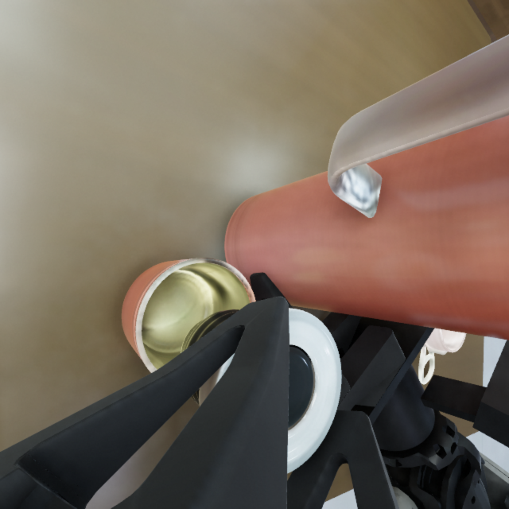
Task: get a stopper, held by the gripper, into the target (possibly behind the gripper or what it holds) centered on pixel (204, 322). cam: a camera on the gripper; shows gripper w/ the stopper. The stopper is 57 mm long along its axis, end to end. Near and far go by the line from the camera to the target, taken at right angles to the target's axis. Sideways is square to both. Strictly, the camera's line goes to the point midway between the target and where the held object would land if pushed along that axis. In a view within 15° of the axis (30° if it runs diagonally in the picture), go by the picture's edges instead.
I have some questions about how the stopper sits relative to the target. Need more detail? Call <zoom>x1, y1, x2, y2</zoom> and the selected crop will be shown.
<zoom>90, 199, 400, 509</zoom>
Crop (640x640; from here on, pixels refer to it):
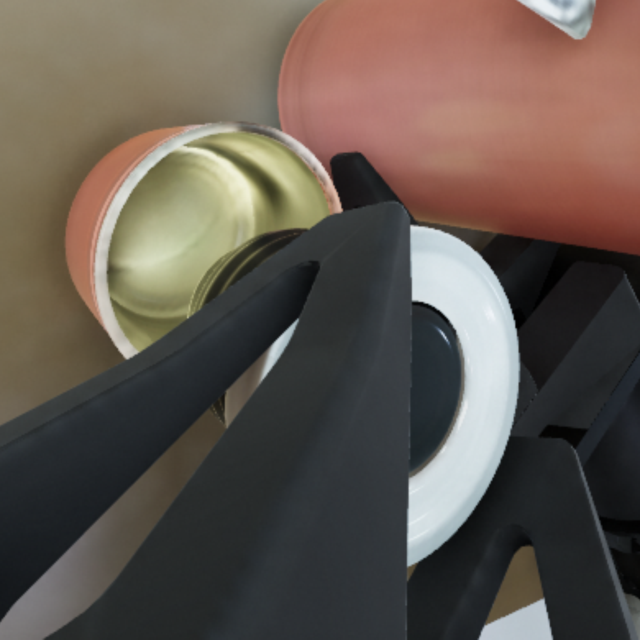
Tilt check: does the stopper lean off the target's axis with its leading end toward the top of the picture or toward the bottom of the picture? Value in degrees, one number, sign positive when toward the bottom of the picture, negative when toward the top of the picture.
1
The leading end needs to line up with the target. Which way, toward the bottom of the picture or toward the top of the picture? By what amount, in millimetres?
10 mm up
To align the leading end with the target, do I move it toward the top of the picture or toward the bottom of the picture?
up
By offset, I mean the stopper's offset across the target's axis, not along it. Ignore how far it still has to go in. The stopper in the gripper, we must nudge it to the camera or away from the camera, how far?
To the camera, 8 mm.
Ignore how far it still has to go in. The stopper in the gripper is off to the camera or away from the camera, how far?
Away from the camera, 8 mm.
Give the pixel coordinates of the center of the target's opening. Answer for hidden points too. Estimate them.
[236, 254]
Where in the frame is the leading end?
[253, 311]
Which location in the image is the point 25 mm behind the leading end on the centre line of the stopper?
[307, 339]
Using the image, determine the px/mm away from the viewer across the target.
3.7
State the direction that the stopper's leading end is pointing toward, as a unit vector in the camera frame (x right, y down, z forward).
[-0.55, 0.05, 0.83]
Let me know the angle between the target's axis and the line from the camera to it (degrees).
26
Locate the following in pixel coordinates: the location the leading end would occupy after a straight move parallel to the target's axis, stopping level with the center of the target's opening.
[244, 306]
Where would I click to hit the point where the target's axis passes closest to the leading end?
[244, 257]
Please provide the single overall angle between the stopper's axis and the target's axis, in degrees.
1
